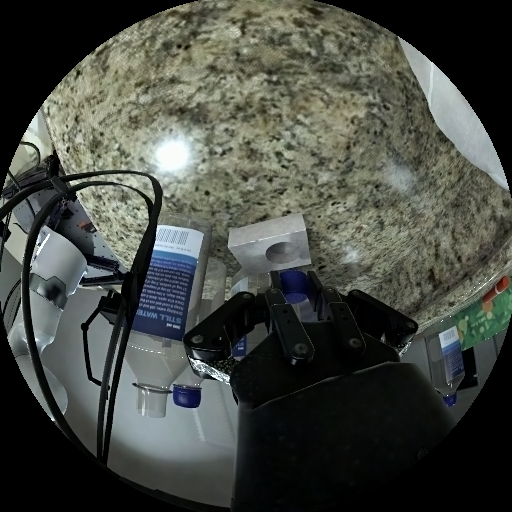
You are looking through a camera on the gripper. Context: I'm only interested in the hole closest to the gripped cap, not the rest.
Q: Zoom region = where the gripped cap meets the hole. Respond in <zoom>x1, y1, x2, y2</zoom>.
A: <zoom>220, 200, 320, 300</zoom>
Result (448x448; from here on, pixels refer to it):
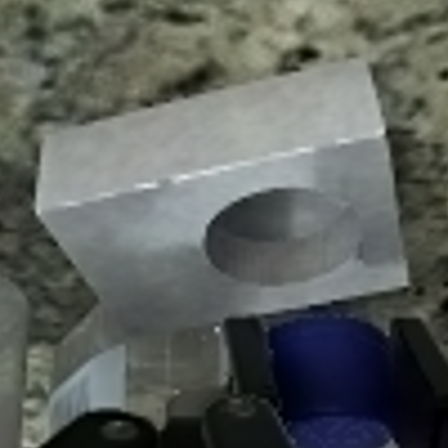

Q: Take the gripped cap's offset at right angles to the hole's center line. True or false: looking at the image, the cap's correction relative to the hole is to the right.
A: False

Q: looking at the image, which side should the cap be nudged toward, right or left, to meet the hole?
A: left

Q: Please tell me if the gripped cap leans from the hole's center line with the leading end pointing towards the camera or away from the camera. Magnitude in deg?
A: Away, 1°

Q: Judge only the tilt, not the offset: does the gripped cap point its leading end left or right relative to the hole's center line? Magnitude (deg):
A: Right, 1°
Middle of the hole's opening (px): (283, 240)
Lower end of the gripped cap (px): (318, 349)
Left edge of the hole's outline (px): (204, 250)
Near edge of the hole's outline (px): (275, 188)
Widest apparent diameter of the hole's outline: 159 px
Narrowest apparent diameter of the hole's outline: 96 px
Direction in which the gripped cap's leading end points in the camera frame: [0.03, -0.80, 0.61]
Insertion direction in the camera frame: [0.00, -0.80, 0.60]
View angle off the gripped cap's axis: 60°
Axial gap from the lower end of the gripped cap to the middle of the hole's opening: 27 mm
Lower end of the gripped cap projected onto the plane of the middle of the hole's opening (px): (305, 247)
